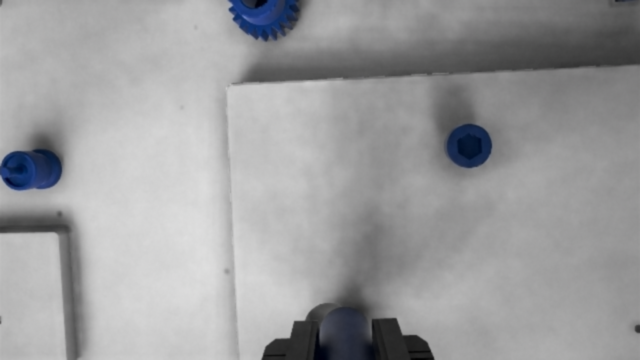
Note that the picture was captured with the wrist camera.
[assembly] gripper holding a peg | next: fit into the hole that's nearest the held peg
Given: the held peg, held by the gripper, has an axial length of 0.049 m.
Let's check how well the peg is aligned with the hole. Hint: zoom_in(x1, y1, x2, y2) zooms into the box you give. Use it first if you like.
zoom_in(280, 230, 410, 360)
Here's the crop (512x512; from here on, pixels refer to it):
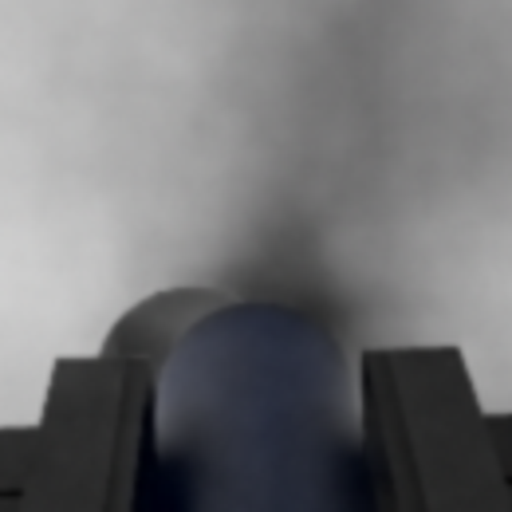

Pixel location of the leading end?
[256, 398]

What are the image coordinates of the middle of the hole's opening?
[195, 386]

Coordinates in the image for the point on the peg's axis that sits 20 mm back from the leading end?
[261, 484]

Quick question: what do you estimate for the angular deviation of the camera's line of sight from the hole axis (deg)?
20°

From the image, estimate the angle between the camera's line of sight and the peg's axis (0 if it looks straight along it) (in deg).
18°

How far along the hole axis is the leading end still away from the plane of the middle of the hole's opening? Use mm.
3.3 mm

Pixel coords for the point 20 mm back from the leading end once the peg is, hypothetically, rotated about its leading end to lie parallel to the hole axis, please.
[240, 493]

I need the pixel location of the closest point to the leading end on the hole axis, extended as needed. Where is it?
[192, 400]

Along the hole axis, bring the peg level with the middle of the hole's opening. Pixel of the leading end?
[259, 384]

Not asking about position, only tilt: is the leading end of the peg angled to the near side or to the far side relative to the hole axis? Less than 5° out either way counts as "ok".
ok

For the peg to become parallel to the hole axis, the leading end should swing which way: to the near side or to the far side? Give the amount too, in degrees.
Near side, 3°

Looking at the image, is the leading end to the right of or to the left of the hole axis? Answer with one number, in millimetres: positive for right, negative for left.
5.1

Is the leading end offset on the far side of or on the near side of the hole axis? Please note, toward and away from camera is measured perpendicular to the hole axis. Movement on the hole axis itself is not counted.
Near side
